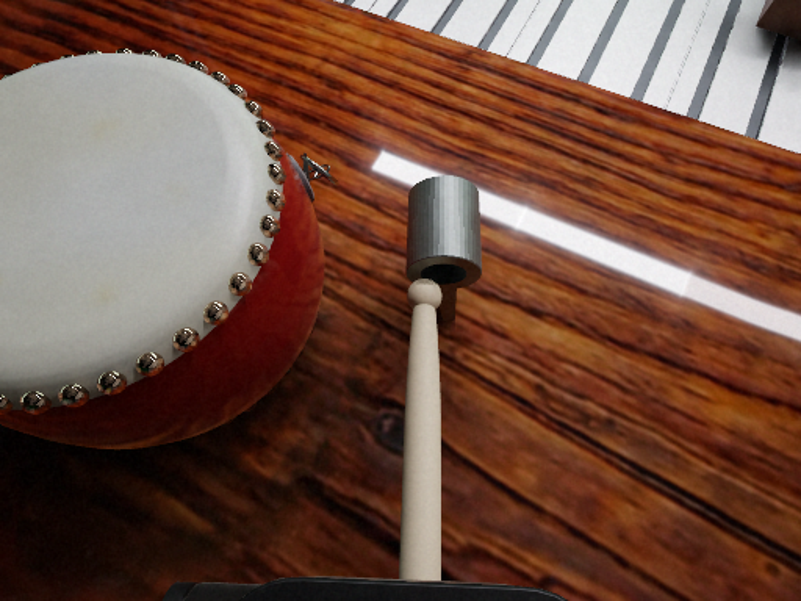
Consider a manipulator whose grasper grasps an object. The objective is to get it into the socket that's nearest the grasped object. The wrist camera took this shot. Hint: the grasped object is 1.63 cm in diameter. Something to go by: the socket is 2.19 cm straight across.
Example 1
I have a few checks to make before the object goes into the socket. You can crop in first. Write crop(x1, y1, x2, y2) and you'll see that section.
crop(340, 220, 550, 430)
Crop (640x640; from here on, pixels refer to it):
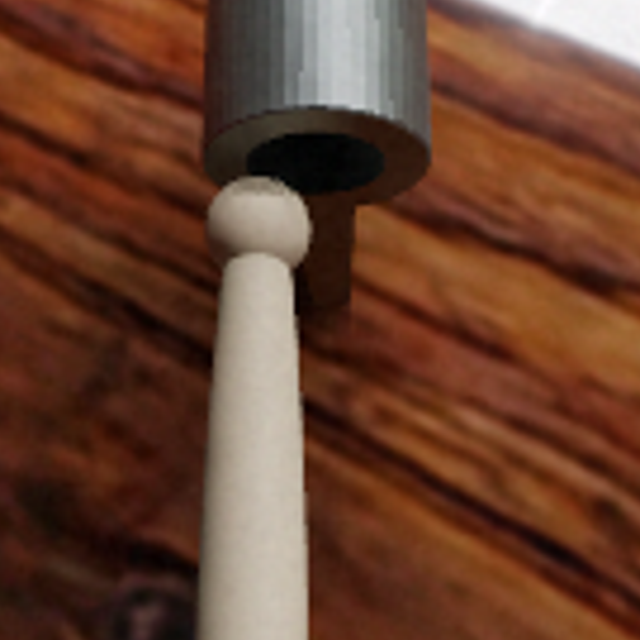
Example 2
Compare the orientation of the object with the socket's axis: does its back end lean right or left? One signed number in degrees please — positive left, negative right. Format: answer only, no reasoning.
0
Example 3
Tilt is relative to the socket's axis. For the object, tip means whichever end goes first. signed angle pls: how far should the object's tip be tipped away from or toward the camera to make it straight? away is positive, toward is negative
-5°
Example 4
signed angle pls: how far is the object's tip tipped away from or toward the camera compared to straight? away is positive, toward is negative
+5°
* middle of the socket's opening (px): [315, 164]
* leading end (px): [258, 184]
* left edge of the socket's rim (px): [244, 163]
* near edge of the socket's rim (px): [317, 131]
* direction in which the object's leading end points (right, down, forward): [0.04, -0.88, 0.47]
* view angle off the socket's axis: 64 degrees
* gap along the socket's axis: 2 mm
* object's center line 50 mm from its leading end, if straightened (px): [252, 502]
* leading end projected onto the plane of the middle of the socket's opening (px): [258, 169]
